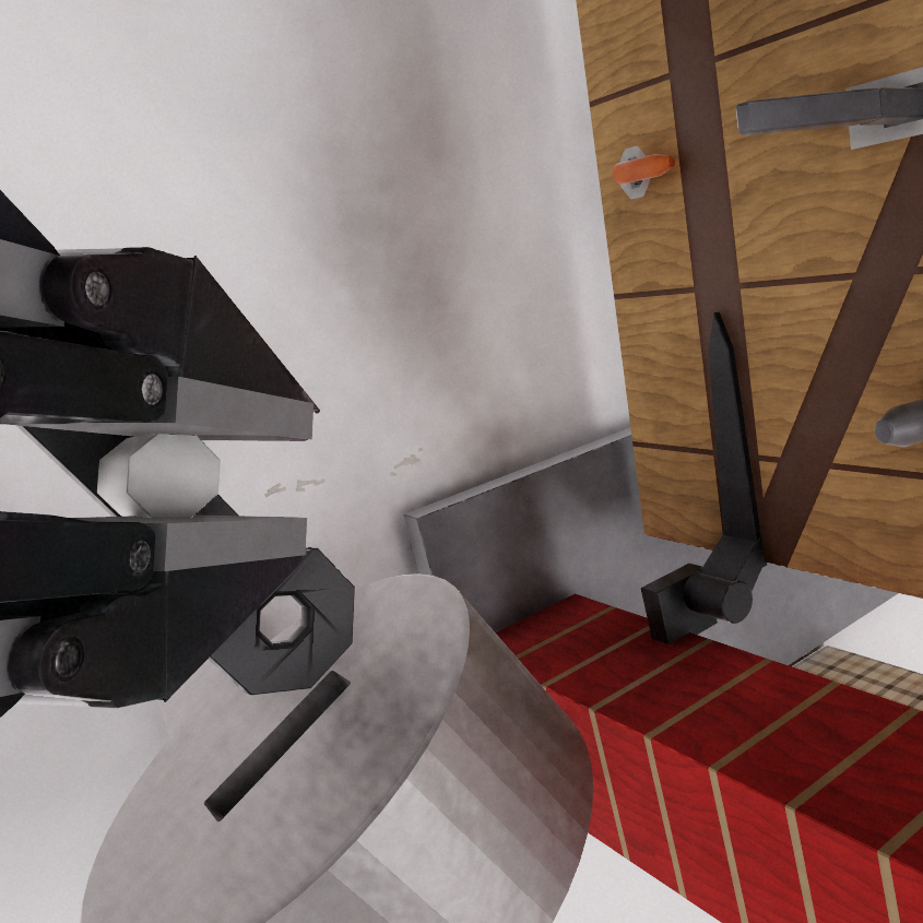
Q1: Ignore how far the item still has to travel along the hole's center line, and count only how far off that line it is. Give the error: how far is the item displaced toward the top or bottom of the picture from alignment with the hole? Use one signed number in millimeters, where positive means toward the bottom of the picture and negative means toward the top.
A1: -15.3 mm

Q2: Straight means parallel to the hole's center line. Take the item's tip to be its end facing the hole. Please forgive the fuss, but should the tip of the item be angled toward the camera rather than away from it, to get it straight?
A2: No

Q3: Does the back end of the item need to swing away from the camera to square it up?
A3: No

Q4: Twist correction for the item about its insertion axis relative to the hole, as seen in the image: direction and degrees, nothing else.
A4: clockwise 4.5°

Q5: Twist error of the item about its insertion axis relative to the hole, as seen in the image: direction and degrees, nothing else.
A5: counterclockwise 4.5°

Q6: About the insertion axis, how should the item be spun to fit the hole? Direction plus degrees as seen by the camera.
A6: CW 4.5°

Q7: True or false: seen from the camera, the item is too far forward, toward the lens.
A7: True

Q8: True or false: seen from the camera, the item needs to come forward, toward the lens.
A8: False
